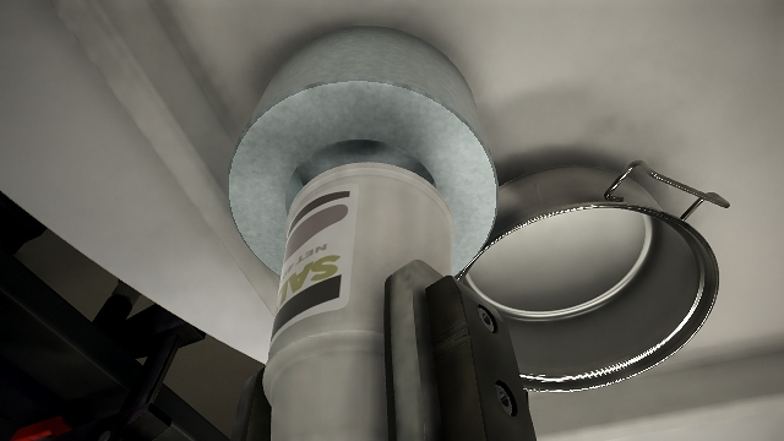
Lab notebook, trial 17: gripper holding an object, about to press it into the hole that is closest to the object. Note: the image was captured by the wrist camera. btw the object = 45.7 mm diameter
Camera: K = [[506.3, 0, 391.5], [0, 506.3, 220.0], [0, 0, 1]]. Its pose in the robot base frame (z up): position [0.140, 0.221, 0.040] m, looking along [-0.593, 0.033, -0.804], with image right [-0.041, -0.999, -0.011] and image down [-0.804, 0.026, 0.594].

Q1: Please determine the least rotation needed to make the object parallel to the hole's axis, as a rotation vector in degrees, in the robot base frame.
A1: [0, 2, 0]
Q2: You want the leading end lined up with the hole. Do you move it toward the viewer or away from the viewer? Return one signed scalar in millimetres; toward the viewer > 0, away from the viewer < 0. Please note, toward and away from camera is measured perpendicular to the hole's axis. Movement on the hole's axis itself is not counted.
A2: -2.8
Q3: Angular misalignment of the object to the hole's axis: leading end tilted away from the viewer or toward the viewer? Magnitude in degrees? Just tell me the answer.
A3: 2° toward
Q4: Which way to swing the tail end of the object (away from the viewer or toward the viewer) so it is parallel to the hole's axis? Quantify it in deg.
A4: 2° toward
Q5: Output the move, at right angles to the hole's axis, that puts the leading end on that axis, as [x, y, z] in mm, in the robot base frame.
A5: [-2.4, 3.2, 0.0]
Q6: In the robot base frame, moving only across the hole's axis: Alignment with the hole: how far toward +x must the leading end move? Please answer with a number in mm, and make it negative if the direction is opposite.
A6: -2.4
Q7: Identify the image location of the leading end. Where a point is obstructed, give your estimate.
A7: (371, 231)
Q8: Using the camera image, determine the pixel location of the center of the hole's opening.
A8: (363, 209)
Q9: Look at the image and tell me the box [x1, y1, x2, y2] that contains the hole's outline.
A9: [285, 139, 440, 267]
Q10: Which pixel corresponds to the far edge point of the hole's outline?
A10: (358, 266)
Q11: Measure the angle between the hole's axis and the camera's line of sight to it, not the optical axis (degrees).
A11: 35
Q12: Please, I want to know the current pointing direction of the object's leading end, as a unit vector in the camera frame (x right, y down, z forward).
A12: [0.02, -0.62, 0.78]
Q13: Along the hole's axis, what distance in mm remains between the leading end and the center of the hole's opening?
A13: 14.5 mm
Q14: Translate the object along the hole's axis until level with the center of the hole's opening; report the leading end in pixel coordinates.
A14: (373, 202)
